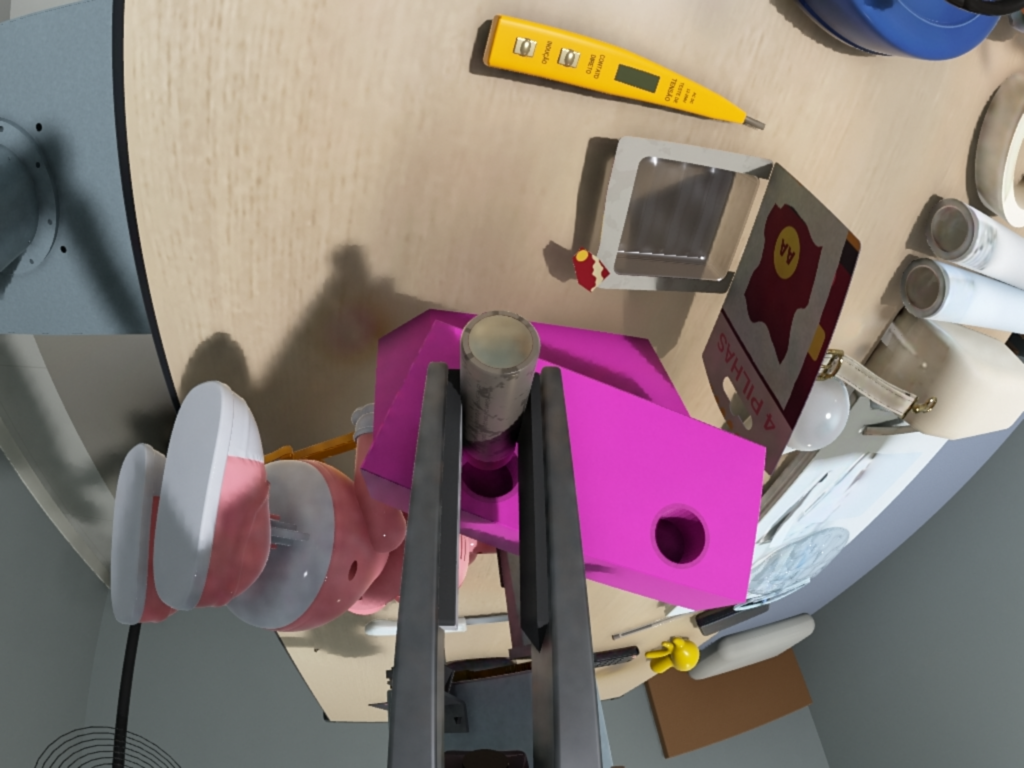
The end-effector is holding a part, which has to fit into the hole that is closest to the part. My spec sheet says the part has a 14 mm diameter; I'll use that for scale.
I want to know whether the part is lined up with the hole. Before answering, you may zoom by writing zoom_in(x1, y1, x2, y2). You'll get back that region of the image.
zoom_in(350, 360, 550, 560)
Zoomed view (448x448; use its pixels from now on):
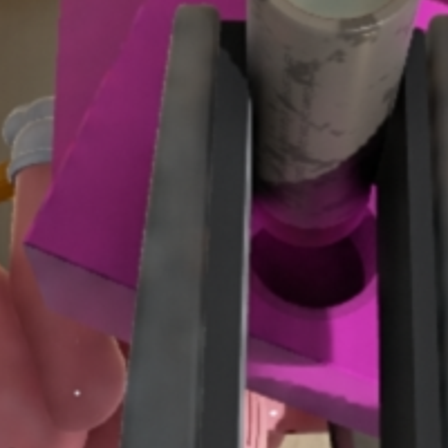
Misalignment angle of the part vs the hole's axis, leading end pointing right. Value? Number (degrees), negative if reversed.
4
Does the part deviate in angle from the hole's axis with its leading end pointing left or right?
right
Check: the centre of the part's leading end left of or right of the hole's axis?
left
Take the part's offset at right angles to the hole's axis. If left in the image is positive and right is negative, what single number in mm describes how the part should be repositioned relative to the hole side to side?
-2.7 mm
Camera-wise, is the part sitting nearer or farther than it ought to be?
farther
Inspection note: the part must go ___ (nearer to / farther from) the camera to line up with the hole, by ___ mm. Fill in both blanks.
Nearer to, 1.1 mm
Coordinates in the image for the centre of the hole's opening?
(314, 242)
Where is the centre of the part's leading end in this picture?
(308, 195)
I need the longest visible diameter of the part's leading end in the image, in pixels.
115
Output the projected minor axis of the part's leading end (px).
106
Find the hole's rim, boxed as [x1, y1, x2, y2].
[246, 179, 382, 308]
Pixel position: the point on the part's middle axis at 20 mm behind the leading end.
(317, 122)
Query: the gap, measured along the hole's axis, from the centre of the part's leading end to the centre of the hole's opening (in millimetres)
11.5
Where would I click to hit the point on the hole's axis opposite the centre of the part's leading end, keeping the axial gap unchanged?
(327, 211)
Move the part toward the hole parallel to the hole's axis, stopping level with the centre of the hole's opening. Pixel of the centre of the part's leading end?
(297, 227)
